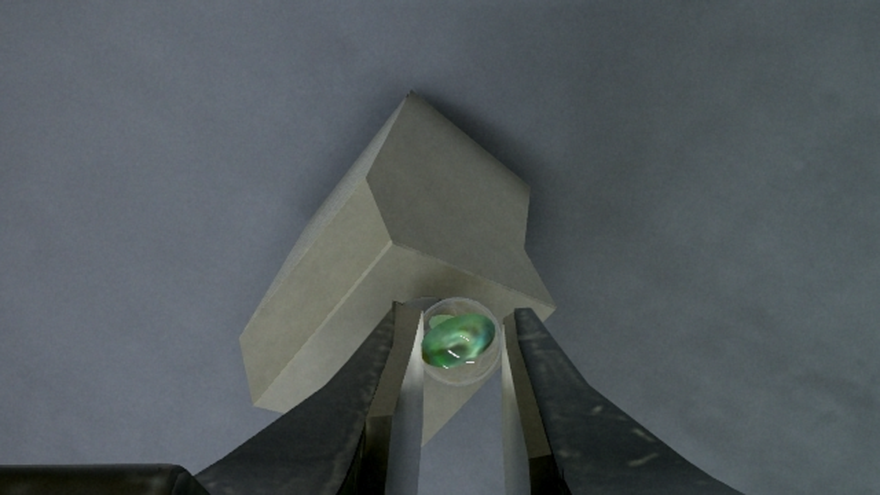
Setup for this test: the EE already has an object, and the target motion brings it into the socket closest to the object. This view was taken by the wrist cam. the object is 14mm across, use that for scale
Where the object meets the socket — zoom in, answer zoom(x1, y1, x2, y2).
zoom(300, 130, 570, 400)
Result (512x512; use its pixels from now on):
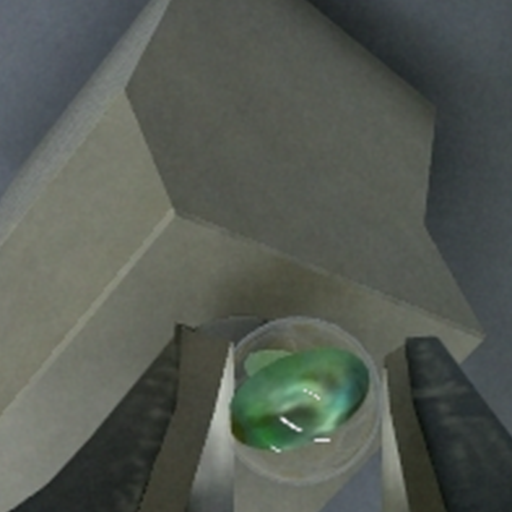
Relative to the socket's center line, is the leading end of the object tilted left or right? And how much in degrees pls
0°
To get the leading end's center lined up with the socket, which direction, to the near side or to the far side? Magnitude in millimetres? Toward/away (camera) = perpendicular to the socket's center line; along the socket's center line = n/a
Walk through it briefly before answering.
Leading end at (272, 340), socket at (220, 376)
Gap along the axis ≈ 4.6 mm
Pushed straight in, it lands at (257, 304)
Its miss has a component of 51.9 px to the near side
Scale that way ≈ 7.38 px/mm
Offset = 51.9 / 7.38 = 7.0 mm
So: far side, 7.0 mm
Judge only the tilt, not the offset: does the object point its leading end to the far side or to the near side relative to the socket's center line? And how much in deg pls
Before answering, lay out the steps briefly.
If it were straight, the object would be seen about 49° from end-on
It's seen about 53° from end-on
Its rear end leans 53 - 49 = 4° to the far side, so its leading end points to the near side
So: near side, 4°
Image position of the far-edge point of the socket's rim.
(241, 423)
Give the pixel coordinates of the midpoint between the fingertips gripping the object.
(300, 324)
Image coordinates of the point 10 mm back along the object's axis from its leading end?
(311, 427)
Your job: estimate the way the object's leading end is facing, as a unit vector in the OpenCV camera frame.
[-0.32, -0.69, 0.66]
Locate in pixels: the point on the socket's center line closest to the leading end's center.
(235, 412)
